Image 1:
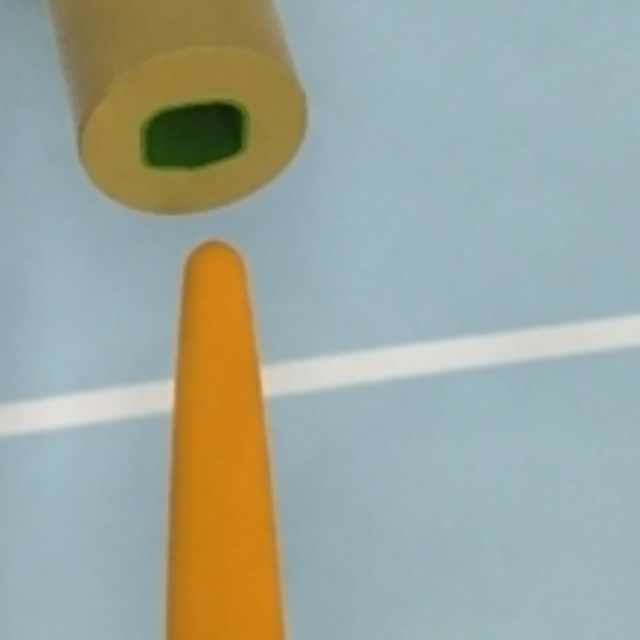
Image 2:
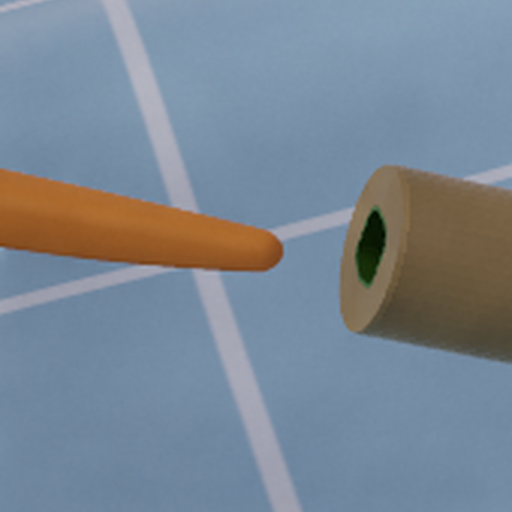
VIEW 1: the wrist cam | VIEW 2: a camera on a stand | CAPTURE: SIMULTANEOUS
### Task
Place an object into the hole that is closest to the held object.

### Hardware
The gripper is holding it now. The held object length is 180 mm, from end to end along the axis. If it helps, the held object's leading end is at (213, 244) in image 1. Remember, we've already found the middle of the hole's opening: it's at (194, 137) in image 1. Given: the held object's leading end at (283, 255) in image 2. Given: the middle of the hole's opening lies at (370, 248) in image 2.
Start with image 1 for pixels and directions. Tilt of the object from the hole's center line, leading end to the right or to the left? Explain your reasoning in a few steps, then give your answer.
Leading end at (213, 244)
20 mm back along its center line: (220, 506)
If it were straight, that would be at (276, 483)
The difference has a component of 59.9 px to the left
At about 16.03 px/mm, that's 59.9 / 16.03 = 3.7 mm
Its rear end leans asin(3.7 / 20) = 11° that way, so its leading end points to the right
Final answer: Right
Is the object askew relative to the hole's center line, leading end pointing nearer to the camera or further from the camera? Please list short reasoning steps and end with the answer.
If it were straight, the object would be seen about 50° from end-on
It's seen about 55° from end-on
Its rear end leans 55 - 50 = 5° further from the camera, so its leading end points nearer to the camera
Final answer: Nearer
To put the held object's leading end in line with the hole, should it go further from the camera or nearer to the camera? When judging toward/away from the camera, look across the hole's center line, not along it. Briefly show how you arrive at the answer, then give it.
Image 1: leading end at (213, 244), hole at (194, 137)
Image 2: leading end at (283, 255), hole at (370, 248)
Let g be the gap along the axis, d the offset away from image 1's camera, and s the offset to the right in image 1
s ≈ -0.6 mm
In image 1 it looks 7.4 mm out along the axis: 0.74 g + 0.67 d = 7.4
In image 2 it looks 2.3 mm across the axis (down is positive): 0.97 d + 0.24 s = 2.3
Solving: g = 7.7 mm, d = 2.5 mm
Final answer: Nearer
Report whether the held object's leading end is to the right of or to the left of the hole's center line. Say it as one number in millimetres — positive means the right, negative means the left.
-0.6
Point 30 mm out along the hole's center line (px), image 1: (287, 489)
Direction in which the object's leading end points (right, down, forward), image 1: [0.03, -0.81, 0.58]
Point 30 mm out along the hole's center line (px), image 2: (57, 183)
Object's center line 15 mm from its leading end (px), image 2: (120, 226)
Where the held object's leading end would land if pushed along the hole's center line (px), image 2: (361, 271)
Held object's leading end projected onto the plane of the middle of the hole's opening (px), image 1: (192, 162)
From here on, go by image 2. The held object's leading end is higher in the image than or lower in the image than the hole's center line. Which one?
Lower
